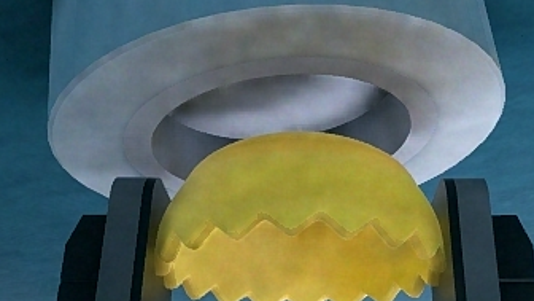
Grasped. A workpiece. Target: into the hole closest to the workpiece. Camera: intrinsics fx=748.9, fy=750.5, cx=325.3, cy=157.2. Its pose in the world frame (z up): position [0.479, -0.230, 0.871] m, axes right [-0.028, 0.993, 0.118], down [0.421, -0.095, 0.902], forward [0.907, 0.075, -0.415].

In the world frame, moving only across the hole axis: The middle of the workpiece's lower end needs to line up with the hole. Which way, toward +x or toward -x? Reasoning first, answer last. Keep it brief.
Move to the right ≈ -2.8 mm, along [-0.03, 1.00, 0.00]
Move away from the viewer ≈ 2.5 mm, along [1.00, 0.03, 0.00]
x: -2.8 × -0.03 + 2.5 × 1.0 = 2.6 mm
So: +x
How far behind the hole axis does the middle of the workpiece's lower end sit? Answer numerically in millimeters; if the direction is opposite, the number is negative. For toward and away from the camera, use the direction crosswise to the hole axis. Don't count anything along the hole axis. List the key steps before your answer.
Leading end at (301, 165), hole at (283, 142)
Gap along the axis ≈ 5.9 mm
Pushed straight in, it lands at (298, 134)
Its miss has a component of 6.3 px toward the viewer
Scale that way ≈ 2.48 px/mm
Offset = 6.3 / 2.48 = 2.5 mm
So: -2.5
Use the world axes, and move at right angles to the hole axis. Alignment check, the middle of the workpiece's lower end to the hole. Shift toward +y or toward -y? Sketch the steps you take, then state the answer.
Move to the right ≈ -2.8 mm, along [-0.03, 1.00, 0.00]
Move away from the viewer ≈ 2.5 mm, along [1.00, 0.03, 0.00]
y: -2.8 × 1.0 + 2.5 × 0.03 = -2.7 mm
So: -y
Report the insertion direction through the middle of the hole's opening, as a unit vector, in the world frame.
[0.00, 0.00, -1.00]
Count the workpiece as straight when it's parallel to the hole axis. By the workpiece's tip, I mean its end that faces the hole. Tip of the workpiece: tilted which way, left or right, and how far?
7° to the right
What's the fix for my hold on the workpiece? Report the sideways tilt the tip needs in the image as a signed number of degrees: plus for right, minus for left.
-7°
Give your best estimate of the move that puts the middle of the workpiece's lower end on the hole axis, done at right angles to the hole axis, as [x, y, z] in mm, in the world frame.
[2.6, -2.7, 0.0]
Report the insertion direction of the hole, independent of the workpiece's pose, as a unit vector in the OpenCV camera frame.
[-0.12, -0.90, 0.42]
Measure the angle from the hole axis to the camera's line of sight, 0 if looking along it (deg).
64 deg
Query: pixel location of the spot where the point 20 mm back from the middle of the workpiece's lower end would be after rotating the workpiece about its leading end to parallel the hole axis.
(314, 276)
